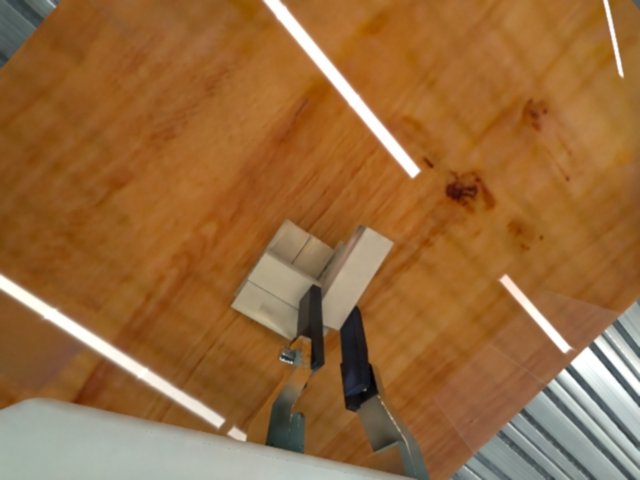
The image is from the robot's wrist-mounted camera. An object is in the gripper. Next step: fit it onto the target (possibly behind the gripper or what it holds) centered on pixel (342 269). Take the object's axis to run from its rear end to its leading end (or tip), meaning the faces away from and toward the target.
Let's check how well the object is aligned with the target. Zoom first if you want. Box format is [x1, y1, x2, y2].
[270, 190, 400, 320]
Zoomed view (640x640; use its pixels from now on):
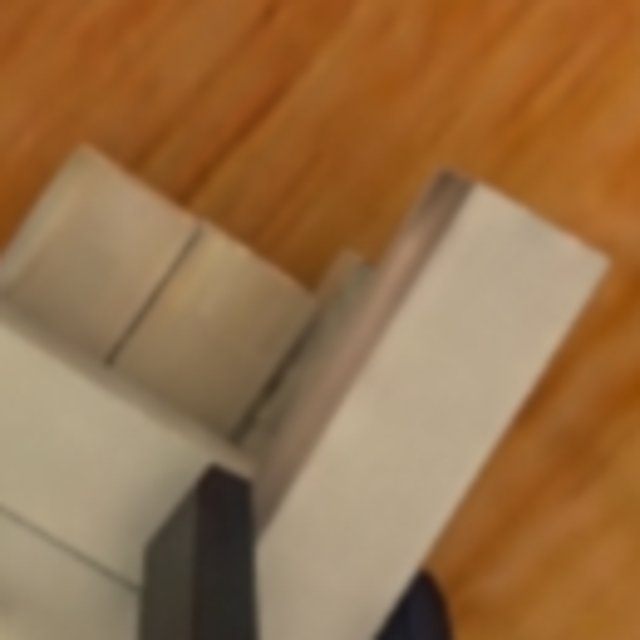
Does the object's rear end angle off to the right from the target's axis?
yes
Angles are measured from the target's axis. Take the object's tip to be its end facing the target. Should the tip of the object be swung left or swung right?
It should be swung right.
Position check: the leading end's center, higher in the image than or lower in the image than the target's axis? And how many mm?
2 mm higher
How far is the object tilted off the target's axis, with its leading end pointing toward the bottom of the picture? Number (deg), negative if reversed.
-6.2
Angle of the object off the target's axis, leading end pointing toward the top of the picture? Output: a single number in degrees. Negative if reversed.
6.2
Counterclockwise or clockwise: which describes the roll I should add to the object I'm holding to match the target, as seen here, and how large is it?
Clockwise, 3.2°.
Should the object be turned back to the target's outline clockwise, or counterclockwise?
clockwise
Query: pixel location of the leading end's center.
(373, 410)
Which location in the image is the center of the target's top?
(356, 390)
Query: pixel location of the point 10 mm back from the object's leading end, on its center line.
(394, 438)
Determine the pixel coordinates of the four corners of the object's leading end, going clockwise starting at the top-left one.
(437, 162), (562, 237), (315, 633), (187, 580)
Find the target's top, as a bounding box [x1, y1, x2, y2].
[234, 255, 477, 520]
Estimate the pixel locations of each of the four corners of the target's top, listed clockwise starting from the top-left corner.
(360, 255), (477, 330), (352, 520), (234, 451)
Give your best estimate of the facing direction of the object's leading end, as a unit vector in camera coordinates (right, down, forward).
[-0.18, -0.24, 0.95]
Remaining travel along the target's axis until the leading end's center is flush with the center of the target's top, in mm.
17 mm
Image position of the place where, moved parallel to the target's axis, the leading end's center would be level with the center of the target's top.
(350, 379)
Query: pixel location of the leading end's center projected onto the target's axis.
(380, 422)
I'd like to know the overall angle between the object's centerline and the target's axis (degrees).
7.5
